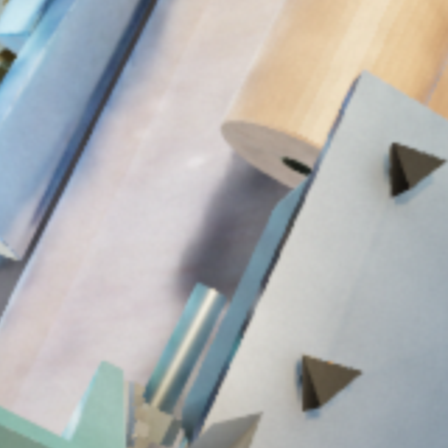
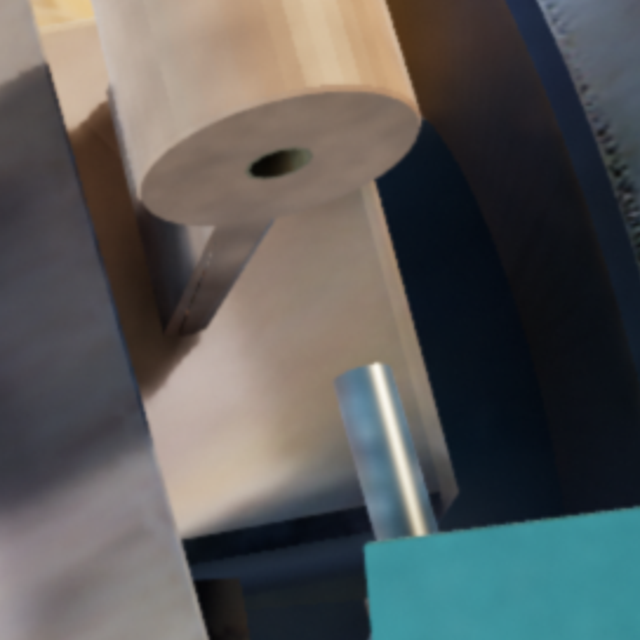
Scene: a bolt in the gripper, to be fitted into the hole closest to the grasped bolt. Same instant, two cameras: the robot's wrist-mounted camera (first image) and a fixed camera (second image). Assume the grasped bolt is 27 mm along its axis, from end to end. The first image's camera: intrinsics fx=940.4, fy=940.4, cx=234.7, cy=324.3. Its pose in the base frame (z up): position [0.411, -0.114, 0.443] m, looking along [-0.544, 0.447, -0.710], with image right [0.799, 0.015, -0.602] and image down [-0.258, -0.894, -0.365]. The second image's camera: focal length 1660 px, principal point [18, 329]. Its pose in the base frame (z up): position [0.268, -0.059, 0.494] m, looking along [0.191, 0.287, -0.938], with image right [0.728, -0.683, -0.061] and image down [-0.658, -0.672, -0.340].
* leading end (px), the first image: [212, 291]
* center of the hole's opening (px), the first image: [298, 167]
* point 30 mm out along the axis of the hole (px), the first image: [224, 316]
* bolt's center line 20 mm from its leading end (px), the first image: [160, 396]
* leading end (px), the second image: [361, 375]
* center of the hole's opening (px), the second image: [278, 163]
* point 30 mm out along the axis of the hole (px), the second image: [349, 419]
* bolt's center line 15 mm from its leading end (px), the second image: [402, 517]
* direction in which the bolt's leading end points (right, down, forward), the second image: [-0.19, -0.92, 0.34]
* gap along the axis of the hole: 28 mm
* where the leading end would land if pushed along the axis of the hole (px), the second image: [294, 135]
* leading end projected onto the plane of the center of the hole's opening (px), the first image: [282, 149]
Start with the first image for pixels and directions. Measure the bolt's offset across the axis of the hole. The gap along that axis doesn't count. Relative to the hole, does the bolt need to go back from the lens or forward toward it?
Back from the lens, 5 mm.
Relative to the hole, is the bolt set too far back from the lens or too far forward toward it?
Too far forward toward the lens, 5 mm.
